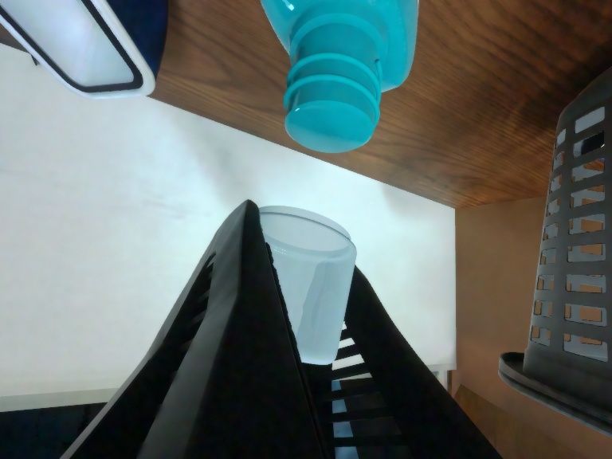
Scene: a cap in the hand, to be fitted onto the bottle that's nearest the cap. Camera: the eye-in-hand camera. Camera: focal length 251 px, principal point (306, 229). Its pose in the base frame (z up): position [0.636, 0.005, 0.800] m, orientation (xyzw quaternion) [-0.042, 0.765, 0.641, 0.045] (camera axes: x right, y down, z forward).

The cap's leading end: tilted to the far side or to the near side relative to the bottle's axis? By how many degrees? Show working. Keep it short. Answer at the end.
If it were straight, the cap would be seen about 81° from end-on
It's seen about 69° from end-on
Its tail end leans 81 - 69 = 12° to the near side, so its leading end points to the far side
So: 12° to the far side
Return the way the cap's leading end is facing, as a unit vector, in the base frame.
[-0.12, 0.21, -0.97]
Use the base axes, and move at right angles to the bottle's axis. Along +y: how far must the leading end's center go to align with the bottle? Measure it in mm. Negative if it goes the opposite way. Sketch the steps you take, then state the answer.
Move right ≈ 4.6 mm, along [-1.00, 0.01, 0.00]
Move to the far side ≈ -4.7 mm, along [0.01, 1.00, 0.00]
y: 4.6 × 0.01 + -4.7 × 1.0 = -4.7 mm
So: -4.7
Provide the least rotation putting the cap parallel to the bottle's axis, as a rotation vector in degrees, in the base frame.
[-12, -7, 0]
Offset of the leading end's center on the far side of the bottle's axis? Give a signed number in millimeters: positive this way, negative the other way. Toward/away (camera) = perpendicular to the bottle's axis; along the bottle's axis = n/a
4.7
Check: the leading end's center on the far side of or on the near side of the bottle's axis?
Far side
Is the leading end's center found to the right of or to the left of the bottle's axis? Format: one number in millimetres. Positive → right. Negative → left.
-4.6
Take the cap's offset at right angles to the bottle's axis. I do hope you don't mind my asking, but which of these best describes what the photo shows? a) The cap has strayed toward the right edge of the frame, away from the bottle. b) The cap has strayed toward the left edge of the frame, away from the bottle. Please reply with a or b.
b
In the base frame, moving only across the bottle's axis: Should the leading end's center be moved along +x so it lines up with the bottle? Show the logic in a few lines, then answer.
Move right ≈ 4.6 mm, along [-1.00, 0.01, 0.00]
Move to the far side ≈ -4.7 mm, along [0.01, 1.00, 0.00]
x: 4.6 × -1.0 + -4.7 × 0.01 = -4.6 mm
So: No
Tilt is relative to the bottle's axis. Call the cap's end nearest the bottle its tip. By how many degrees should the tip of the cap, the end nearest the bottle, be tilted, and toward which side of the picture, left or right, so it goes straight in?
7° to the left
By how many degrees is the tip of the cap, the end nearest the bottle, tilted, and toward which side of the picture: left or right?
7° to the right
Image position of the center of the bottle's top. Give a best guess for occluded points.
(327, 133)
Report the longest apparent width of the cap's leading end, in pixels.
103
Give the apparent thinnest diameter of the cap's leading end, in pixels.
38
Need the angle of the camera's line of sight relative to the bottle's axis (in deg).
59
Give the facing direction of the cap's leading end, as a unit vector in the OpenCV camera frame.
[0.23, -0.90, 0.38]
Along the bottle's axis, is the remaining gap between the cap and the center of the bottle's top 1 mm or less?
No
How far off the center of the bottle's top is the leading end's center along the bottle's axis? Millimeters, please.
29.7 mm
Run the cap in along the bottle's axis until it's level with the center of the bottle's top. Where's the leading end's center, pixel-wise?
(312, 140)
